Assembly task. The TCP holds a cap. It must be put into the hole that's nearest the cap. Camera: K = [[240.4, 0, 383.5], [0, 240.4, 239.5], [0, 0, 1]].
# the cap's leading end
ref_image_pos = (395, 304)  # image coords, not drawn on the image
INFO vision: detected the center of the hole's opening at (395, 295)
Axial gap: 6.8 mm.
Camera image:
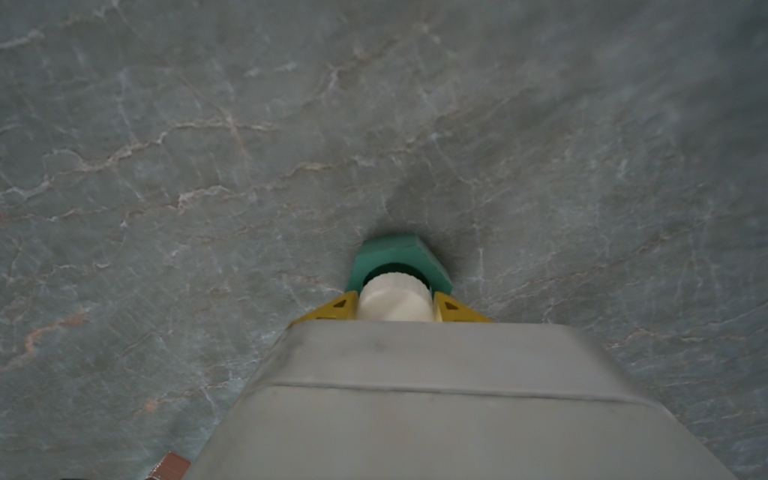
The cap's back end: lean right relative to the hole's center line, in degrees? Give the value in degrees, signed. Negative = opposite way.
1
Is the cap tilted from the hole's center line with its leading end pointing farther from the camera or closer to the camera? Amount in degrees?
4° closer
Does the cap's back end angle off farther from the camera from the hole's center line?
Yes
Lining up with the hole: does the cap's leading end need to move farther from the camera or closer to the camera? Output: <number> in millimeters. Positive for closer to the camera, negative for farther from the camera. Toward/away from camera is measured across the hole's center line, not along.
1.9
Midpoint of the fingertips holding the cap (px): (395, 296)
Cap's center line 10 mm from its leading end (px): (395, 316)
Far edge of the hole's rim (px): (394, 325)
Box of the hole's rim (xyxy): [360, 262, 431, 325]
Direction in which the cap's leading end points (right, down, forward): [0.05, -0.36, 0.93]
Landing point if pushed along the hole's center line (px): (395, 298)
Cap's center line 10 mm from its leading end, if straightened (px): (395, 314)
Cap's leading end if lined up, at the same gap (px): (395, 301)
